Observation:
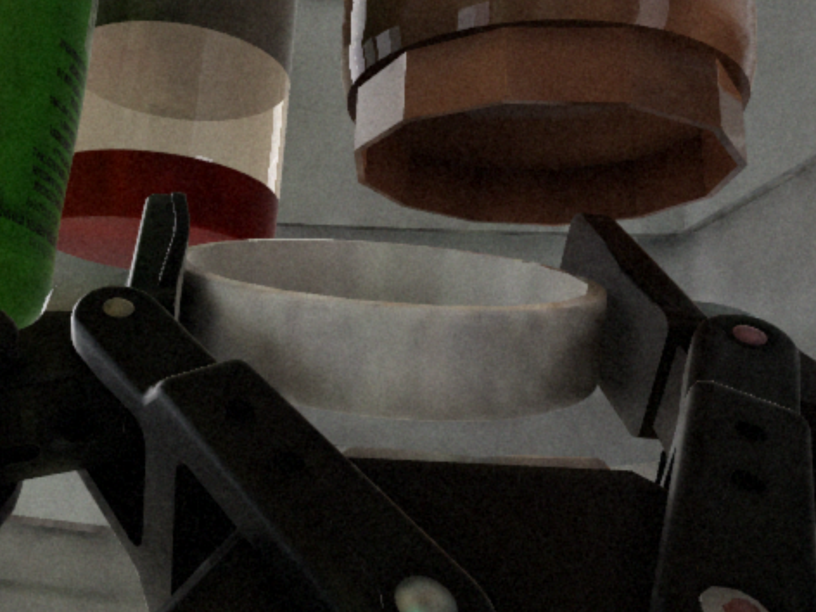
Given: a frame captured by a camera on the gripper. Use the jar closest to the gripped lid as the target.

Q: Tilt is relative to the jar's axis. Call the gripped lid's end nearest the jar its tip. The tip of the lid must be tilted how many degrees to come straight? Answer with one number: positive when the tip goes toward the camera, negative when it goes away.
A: -22°
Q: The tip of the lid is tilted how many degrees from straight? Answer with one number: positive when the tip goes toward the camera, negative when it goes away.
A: +22°
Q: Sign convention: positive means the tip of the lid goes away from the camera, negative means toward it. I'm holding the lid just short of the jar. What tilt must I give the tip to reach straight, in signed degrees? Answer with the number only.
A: 22
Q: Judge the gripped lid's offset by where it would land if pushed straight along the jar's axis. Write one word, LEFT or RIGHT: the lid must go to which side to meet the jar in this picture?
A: RIGHT
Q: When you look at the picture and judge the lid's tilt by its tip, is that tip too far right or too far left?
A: The tip is too far right.
